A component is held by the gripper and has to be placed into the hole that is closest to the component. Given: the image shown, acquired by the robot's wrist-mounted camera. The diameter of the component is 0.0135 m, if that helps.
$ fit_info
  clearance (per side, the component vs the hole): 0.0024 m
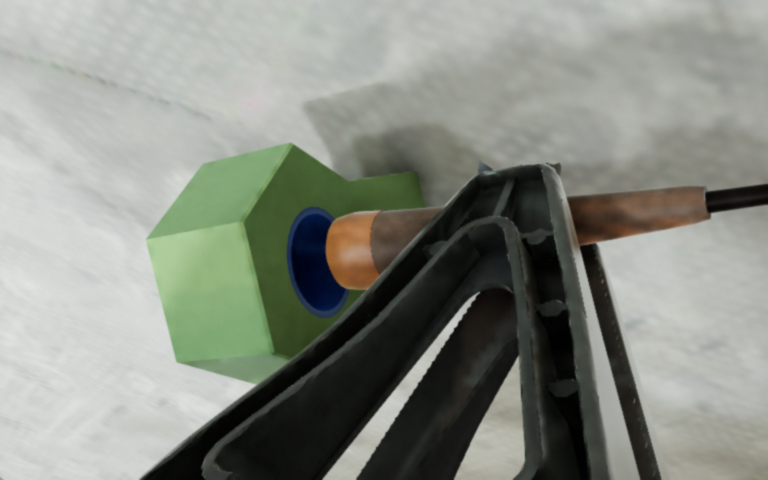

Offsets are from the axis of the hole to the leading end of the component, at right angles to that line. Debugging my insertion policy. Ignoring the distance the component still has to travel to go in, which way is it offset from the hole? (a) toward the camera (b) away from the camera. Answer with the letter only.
a

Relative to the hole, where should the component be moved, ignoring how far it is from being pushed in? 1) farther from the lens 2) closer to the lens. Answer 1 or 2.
1

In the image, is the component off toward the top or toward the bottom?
Top

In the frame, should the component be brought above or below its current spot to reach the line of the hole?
Below

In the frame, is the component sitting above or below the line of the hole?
Above
